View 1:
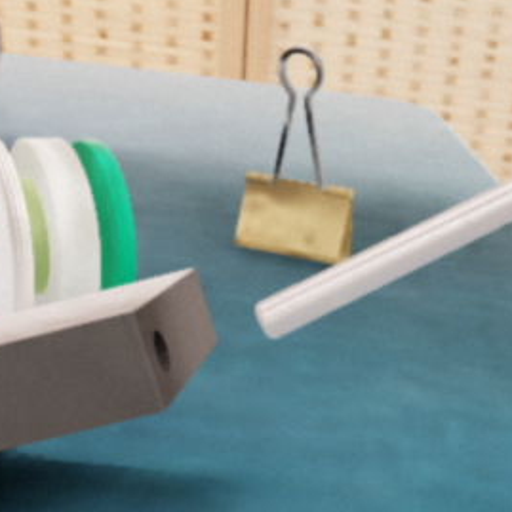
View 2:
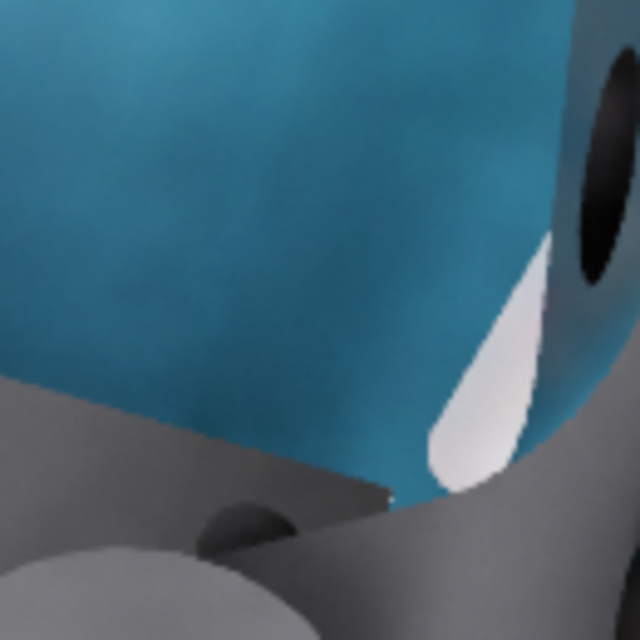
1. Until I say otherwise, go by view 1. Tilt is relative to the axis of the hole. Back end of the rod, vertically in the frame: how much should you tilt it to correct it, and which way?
12°, down
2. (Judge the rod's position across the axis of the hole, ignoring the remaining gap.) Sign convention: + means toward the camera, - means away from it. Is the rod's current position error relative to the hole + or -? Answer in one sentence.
The error is +.
